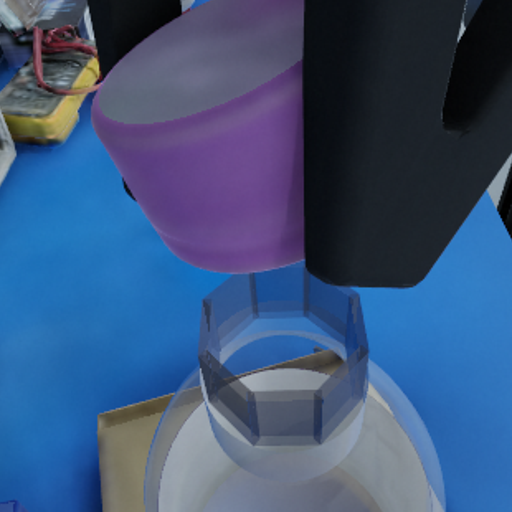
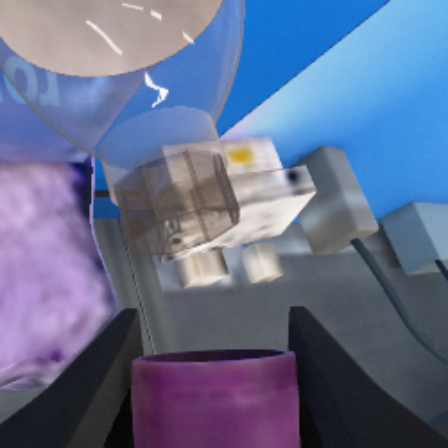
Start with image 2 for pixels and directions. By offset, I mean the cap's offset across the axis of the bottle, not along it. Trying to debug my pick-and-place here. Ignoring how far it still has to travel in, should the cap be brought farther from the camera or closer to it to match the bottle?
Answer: Farther
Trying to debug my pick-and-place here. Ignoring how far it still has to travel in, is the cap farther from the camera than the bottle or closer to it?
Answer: Closer
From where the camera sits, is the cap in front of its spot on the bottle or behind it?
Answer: in front
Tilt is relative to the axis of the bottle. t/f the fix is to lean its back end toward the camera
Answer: true
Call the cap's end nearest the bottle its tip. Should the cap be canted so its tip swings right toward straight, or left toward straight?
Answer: Left
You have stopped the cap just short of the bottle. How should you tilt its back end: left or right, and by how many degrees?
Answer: Right, 15°
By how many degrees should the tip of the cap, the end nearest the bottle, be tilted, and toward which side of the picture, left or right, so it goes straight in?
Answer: 15° to the left
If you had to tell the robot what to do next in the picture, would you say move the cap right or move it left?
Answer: I'd say move it right.
